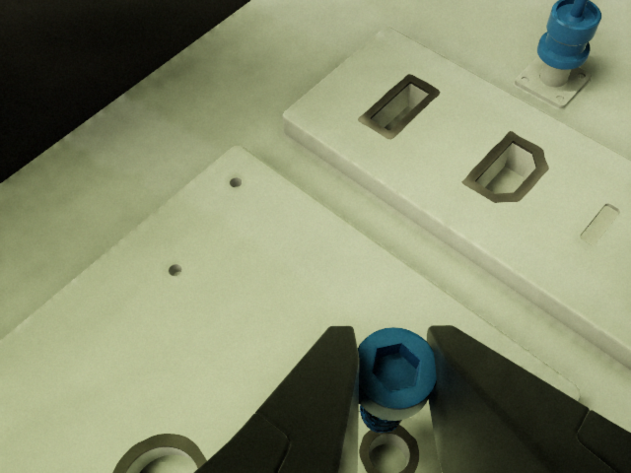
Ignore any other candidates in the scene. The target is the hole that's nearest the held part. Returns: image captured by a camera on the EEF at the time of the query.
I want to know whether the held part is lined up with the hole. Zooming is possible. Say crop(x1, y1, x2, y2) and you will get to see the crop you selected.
crop(270, 273, 470, 473)
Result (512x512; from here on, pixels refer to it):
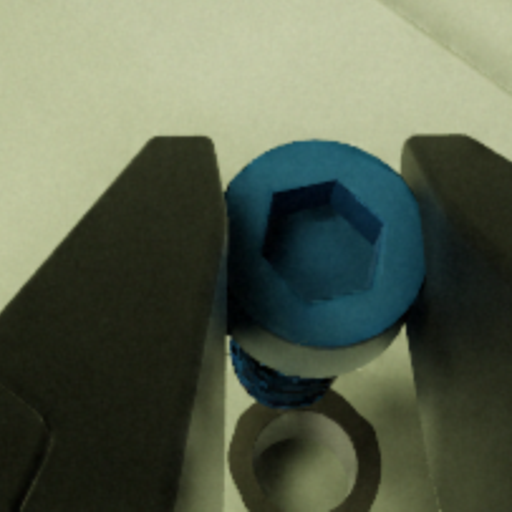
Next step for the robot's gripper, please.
Swing the held part's upper end 3° toward the top of the picture, pivoting on its bottom. Move the held part 2 mm right and 3 mm toward the bottom of the picture. Then guide it straight in.
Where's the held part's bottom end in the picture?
(284, 352)
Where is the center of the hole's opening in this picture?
(305, 461)
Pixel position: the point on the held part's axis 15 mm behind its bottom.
(302, 298)
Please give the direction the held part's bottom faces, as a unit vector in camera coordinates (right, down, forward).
[0.01, 0.47, 0.88]
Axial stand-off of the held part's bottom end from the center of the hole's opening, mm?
Hard to tell when looking along the axis: roughly 18 to 33 mm. A side view would settle it.
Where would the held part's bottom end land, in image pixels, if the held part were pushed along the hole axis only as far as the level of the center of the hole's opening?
(273, 425)
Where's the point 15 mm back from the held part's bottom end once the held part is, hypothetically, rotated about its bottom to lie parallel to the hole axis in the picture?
(294, 285)
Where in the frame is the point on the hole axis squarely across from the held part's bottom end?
(320, 392)
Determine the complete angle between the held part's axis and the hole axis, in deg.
4
